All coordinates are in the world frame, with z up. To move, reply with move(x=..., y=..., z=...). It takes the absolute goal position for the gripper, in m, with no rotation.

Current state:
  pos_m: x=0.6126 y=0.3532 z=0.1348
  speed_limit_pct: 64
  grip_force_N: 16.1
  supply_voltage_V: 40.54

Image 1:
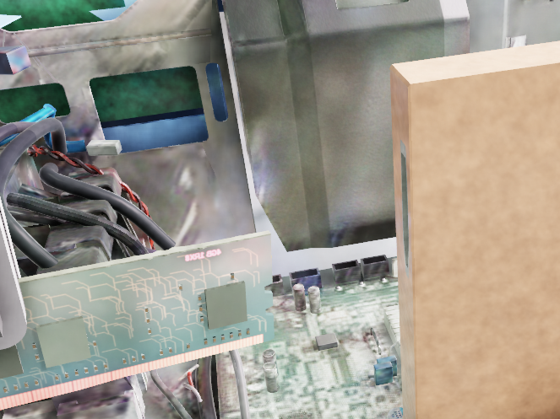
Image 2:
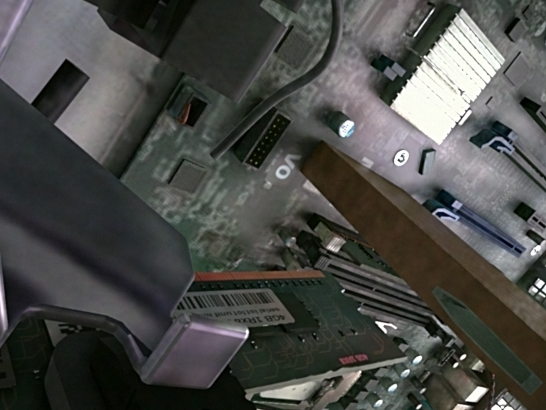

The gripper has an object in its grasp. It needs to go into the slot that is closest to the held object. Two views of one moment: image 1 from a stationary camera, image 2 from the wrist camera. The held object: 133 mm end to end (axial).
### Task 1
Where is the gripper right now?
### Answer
x=0.6126 y=0.3532 z=0.1348
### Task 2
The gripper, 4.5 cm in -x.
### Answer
move(x=0.5676, y=0.3532, z=0.1348)
